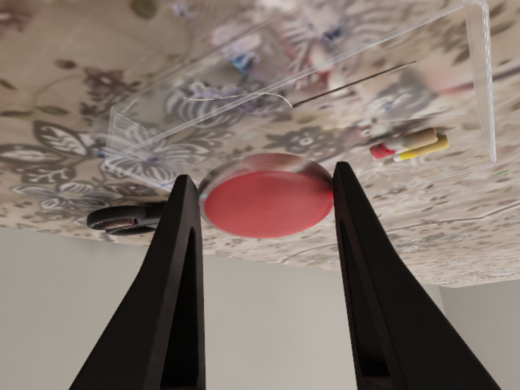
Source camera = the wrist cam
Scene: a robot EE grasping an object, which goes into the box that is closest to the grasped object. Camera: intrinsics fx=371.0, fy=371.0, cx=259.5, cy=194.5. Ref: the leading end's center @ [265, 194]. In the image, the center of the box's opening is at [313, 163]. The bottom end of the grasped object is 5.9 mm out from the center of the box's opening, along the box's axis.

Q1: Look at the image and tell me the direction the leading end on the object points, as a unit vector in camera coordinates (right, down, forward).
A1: [-0.06, -0.83, 0.55]

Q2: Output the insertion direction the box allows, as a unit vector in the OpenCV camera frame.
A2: [-0.06, -0.93, 0.37]

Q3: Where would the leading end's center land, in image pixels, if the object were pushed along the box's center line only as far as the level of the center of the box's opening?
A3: [264, 179]

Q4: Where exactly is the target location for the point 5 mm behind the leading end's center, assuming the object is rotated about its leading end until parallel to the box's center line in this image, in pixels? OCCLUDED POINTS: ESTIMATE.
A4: [266, 208]

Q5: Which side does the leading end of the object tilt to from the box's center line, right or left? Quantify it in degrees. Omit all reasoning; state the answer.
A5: Left, 1.1°

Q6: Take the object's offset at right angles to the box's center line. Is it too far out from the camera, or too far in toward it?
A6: Too far out from the camera, 8.4 mm.

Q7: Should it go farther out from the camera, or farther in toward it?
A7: Farther in toward the camera, 8.4 mm.

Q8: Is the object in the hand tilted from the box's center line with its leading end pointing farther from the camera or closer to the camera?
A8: Farther

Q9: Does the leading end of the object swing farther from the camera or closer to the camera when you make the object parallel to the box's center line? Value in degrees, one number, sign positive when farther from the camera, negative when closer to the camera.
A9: -11.6

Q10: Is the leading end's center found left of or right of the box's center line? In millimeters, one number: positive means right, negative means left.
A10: -16.9
